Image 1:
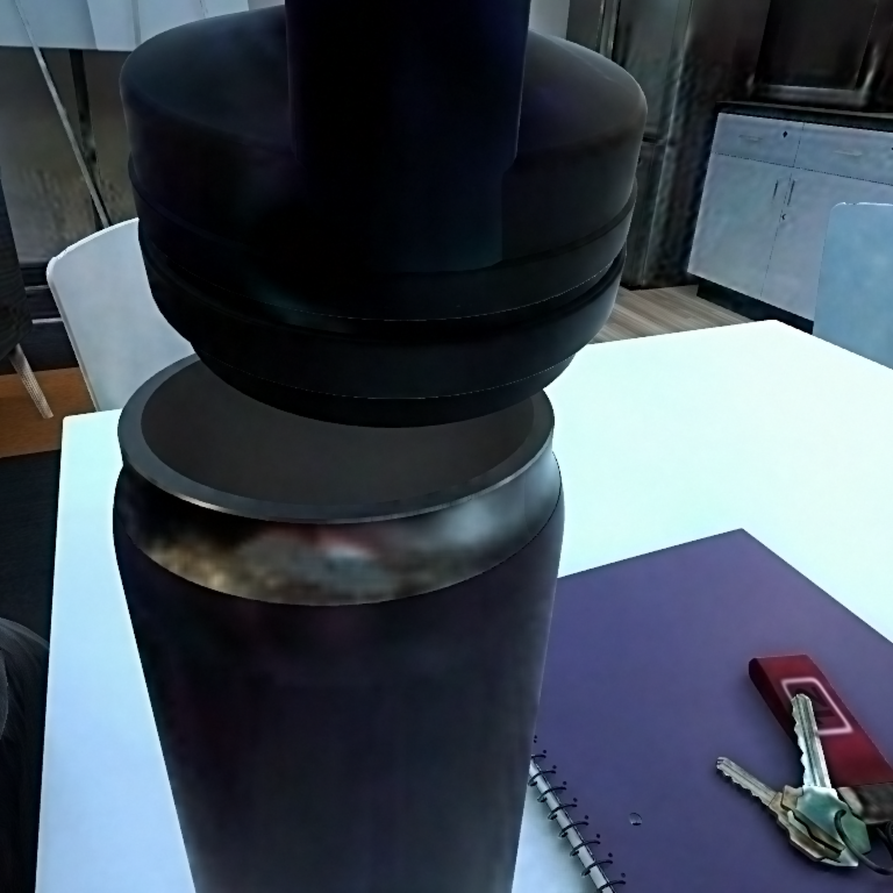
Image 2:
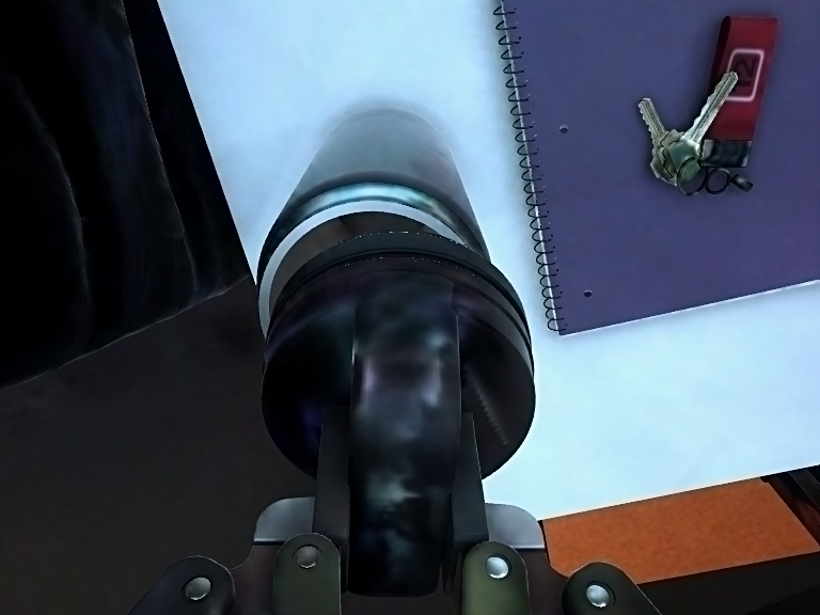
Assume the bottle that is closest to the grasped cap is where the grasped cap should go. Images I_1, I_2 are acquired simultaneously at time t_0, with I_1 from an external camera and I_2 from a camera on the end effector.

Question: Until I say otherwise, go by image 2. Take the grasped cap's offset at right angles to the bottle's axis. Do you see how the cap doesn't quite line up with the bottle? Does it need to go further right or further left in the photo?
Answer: It needs to go further left.

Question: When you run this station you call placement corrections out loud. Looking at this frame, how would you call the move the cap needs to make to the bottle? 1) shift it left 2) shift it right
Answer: 1

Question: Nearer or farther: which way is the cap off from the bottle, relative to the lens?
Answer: Nearer

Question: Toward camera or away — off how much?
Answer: 3 mm toward the camera.

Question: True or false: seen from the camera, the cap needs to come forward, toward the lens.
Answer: False

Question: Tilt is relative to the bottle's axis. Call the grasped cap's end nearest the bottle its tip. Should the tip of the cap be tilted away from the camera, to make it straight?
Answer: Yes
